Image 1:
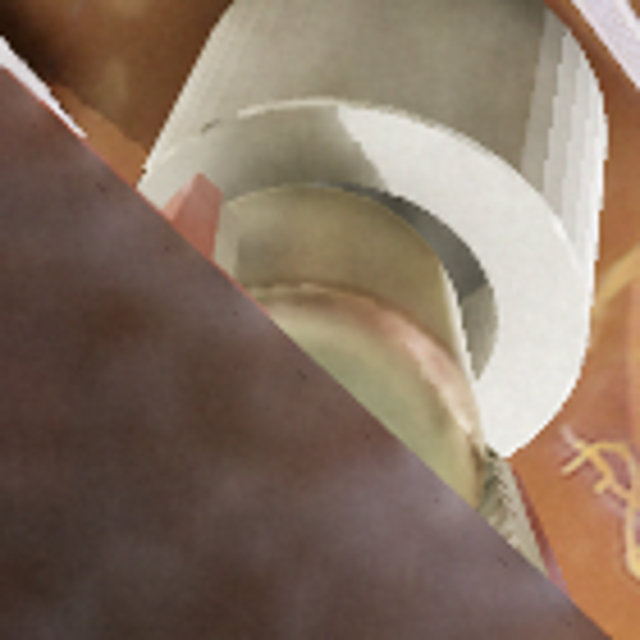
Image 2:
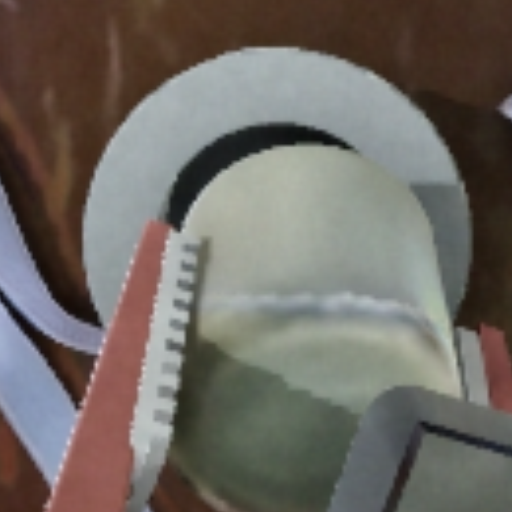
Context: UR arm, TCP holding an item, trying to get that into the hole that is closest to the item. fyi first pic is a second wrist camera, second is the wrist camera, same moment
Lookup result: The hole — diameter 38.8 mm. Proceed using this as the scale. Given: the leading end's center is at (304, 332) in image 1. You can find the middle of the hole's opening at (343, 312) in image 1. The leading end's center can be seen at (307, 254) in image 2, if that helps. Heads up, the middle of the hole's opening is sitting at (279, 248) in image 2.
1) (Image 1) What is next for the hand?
Swing the item's back end 5 deg to the left and 20 deg away from the viewer, pivoting on its leading end. Shift the item 4.0 mm to the right and 0.5 mm away from the viewer. Then guide it straight in.
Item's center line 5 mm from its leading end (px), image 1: (303, 345)
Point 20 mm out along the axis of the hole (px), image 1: (314, 413)
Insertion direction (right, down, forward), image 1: [0.19, -0.58, 0.79]
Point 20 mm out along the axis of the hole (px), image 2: (281, 272)
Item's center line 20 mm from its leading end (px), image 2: (308, 330)
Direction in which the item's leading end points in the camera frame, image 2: [-0.03, -0.56, 0.83]
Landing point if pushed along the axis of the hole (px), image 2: (305, 247)
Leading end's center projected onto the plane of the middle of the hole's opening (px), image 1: (314, 299)
